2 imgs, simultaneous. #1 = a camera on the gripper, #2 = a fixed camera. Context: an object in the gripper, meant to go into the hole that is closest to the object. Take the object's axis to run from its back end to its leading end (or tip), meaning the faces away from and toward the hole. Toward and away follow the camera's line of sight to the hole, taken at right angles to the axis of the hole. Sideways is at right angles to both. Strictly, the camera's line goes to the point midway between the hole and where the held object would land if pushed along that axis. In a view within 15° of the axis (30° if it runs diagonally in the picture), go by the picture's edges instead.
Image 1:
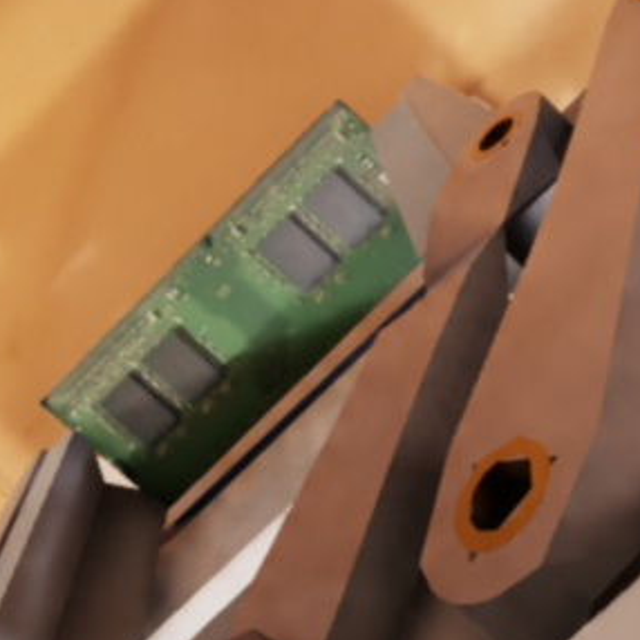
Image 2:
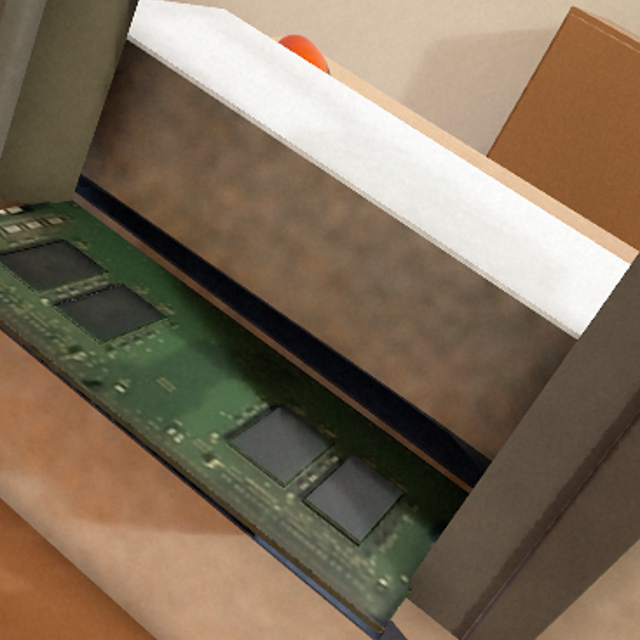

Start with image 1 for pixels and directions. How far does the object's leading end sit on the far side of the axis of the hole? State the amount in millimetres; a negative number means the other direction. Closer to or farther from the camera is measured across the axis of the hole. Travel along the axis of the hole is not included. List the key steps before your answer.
Image 1: leading end at (312, 367), hole at (329, 381)
Image 2: leading end at (256, 338), hole at (268, 316)
Let g be the gap along the axis, d the offset away from image 1's camera, and s the offset downward in image 1
s ≈ 0.2 mm
In image 1 it looks 3.4 mm out along the axis: 0.93 g + 0.37 d = 3.4
In image 2 it looks 2.0 mm across the axis (down is positive): 0.8 d + 0.6 s = 2.0
Solving: g = 2.7 mm, d = 2.3 mm
So: +2.3
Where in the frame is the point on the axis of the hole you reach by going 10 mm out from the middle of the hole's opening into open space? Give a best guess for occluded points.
(285, 341)
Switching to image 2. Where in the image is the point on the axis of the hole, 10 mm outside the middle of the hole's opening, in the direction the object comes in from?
(226, 335)
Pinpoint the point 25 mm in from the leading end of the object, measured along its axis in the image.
(133, 400)
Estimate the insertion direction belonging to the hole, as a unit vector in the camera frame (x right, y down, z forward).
[0.44, -0.23, 0.87]
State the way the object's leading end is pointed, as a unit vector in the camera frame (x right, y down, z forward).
[0.43, -0.23, 0.87]
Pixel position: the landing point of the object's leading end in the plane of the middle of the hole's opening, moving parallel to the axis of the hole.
(267, 333)
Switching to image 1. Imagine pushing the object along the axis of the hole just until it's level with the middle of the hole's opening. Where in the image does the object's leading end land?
(324, 378)
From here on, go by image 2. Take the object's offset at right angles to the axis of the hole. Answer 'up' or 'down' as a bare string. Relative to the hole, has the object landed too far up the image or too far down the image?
down
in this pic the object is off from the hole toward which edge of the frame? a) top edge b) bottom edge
b
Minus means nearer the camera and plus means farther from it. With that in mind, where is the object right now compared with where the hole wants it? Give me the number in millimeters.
+1.3 mm
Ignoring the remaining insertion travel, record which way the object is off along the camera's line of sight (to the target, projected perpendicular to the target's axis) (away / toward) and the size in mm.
Away, 1.3 mm
